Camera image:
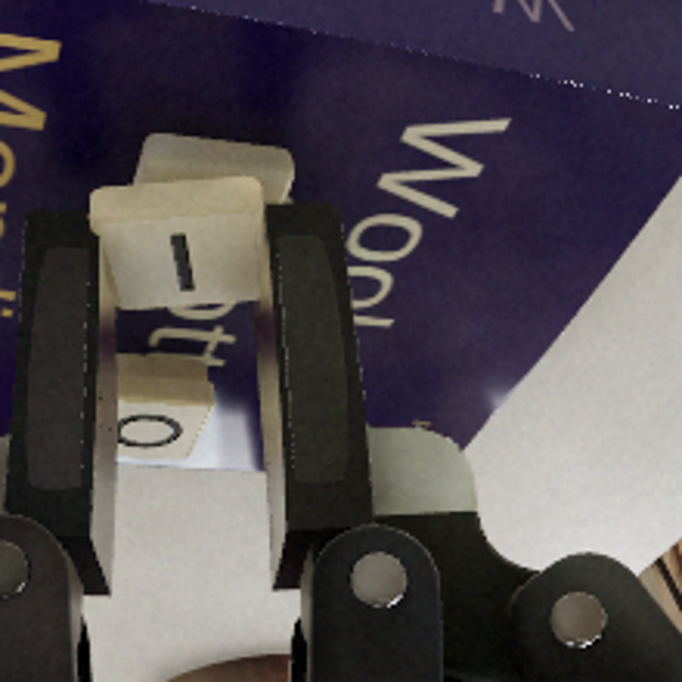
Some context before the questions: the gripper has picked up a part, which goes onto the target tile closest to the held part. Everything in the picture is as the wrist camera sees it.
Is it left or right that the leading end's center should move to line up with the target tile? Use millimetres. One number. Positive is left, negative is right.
-3.1

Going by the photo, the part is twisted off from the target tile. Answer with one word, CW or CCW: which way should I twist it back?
CW

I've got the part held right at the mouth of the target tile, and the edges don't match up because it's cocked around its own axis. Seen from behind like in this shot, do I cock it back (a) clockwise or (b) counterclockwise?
a

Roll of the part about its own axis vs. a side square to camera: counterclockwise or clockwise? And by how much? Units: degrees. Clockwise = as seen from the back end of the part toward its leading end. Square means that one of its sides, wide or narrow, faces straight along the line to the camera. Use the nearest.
5.7° counterclockwise

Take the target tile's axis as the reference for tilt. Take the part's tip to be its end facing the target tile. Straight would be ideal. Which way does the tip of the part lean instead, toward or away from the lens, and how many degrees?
Toward the lens, 3.6°

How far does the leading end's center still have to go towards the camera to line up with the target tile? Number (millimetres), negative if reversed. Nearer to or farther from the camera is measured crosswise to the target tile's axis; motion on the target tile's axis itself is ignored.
-7.3

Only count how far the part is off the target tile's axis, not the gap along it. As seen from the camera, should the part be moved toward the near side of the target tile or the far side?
far

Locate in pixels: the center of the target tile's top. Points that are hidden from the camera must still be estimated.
(206, 216)

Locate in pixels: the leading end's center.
(182, 233)

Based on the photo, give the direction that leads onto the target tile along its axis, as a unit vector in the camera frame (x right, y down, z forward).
[-0.09, -0.73, 0.68]

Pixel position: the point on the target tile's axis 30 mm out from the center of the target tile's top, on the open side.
(229, 415)

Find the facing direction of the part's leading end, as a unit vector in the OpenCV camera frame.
[-0.04, -0.77, 0.63]

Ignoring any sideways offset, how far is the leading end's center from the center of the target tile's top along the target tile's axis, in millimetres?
8.9 mm

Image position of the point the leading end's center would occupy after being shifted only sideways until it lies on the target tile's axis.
(212, 269)

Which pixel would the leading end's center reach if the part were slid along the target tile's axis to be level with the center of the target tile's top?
(178, 179)
